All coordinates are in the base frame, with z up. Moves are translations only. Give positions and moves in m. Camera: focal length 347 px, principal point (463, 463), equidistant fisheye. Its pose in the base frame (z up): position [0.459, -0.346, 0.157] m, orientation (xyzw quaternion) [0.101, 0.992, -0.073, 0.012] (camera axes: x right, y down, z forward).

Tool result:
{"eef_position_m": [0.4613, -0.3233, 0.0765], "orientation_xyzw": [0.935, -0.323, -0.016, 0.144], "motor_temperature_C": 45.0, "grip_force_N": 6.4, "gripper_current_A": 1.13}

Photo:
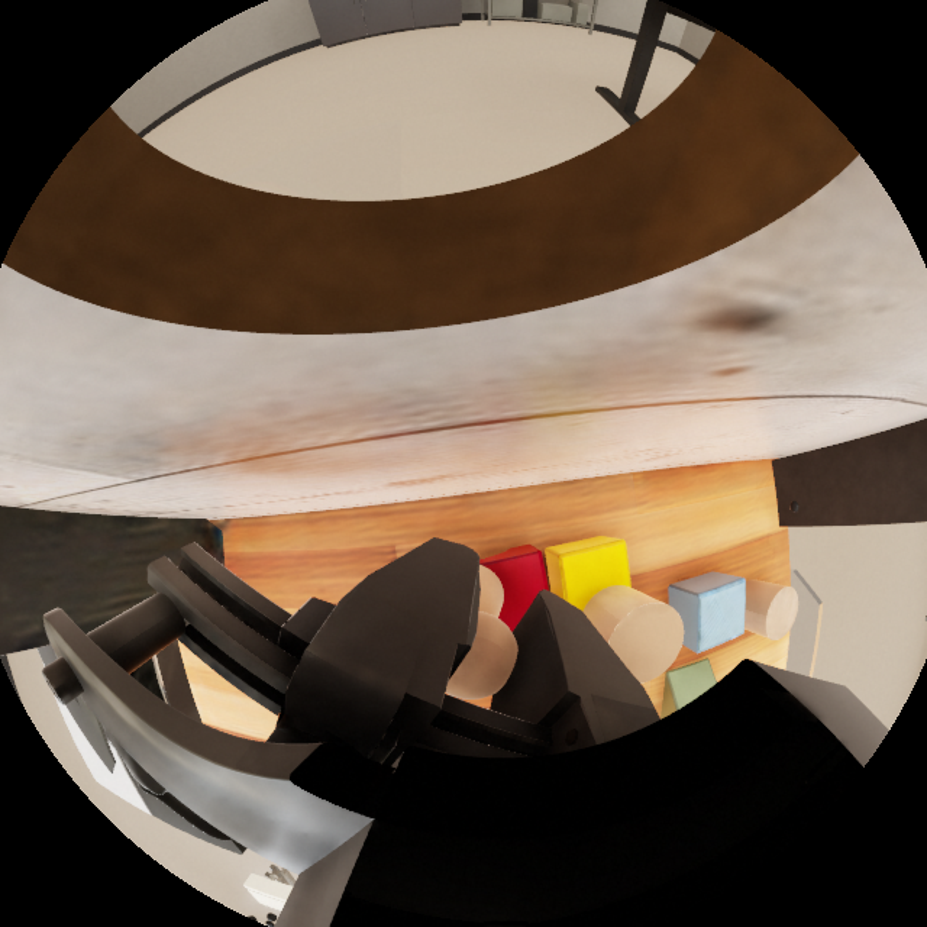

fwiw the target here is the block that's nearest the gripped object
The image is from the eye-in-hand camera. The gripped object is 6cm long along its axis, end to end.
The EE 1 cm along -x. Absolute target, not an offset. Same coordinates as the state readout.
[0.4513, -0.3233, 0.0765]

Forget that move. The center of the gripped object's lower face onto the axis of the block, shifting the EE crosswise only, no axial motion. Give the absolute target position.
[0.4621, -0.3186, 0.0765]
